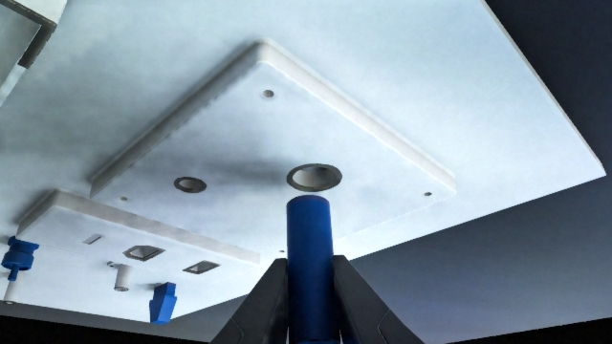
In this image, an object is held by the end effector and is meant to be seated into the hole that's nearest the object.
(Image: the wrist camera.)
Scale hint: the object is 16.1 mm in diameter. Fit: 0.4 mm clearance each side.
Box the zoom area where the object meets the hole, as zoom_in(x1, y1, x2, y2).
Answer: zoom_in(140, 54, 430, 344)
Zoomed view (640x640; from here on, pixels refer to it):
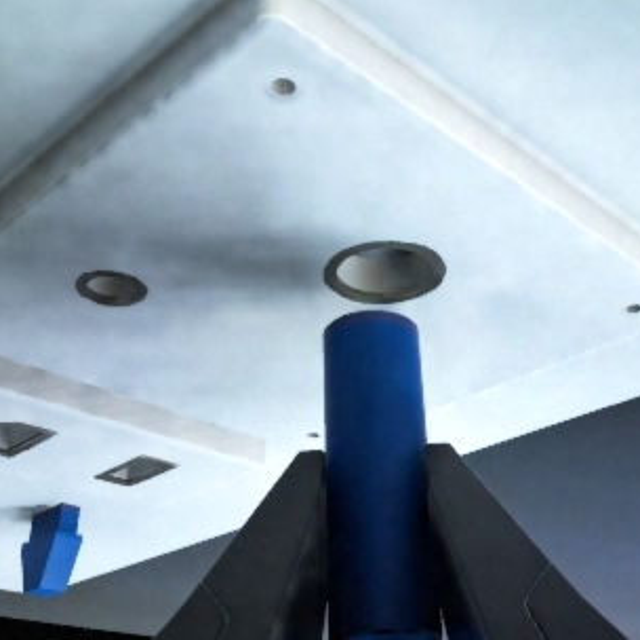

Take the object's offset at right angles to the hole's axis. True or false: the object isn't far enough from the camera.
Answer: True

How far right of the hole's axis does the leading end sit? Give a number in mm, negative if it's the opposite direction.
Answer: -2.8

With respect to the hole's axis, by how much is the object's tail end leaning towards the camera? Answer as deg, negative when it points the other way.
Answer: +1
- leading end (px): (370, 331)
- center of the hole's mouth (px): (384, 273)
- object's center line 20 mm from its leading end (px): (376, 445)
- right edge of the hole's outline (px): (433, 271)
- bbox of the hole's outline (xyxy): [337, 248, 433, 297]
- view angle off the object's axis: 62 deg
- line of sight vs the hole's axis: 60 deg
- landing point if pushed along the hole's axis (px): (368, 265)
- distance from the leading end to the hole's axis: 4.2 mm
